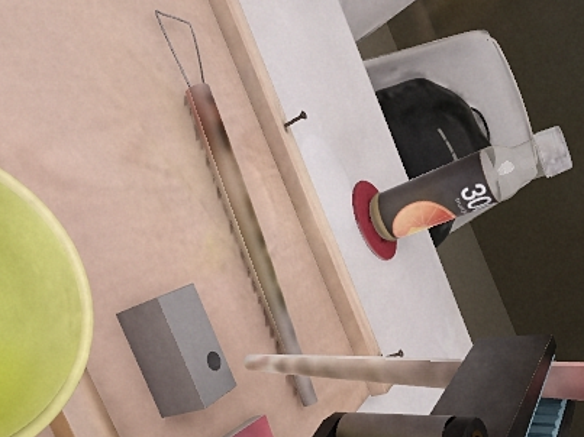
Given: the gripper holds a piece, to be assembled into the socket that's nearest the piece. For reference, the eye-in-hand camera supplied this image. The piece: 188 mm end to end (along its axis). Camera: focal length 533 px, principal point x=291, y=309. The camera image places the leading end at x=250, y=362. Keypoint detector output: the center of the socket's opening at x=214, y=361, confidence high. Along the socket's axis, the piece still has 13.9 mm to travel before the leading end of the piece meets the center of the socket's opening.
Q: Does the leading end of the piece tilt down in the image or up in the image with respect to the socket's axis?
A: Up
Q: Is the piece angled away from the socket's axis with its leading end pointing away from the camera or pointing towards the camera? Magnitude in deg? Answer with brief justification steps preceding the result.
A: If it were straight, the piece would be seen about 51° from end-on
It's seen about 37° from end-on
Its rear end leans 51 - 37 = 14° towards the camera, so its leading end points away from the camera
=> Away, 14°
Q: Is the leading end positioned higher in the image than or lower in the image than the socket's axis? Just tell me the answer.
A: Lower
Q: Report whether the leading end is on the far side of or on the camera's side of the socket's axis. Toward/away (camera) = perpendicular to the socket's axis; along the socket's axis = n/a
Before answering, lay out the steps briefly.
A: Leading end at x=250, y=362, socket at x=214, y=361
Gap along the axis ≈ 13.9 mm
Pushed straight in, it lands at x=230, y=367
Its miss has a component of 14.6 px away from the camera
Scale that way ≈ 1.31 px/mm
Offset = 14.6 / 1.31 = 11.1 mm
=> Far side
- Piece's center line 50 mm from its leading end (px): x=318, y=366
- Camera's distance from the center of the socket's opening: 27.7 cm
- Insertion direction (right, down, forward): [-0.79, 0.25, 0.55]
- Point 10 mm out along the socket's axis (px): x=228, y=357
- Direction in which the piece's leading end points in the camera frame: [-0.66, 0.04, 0.75]
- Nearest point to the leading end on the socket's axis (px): x=233, y=355
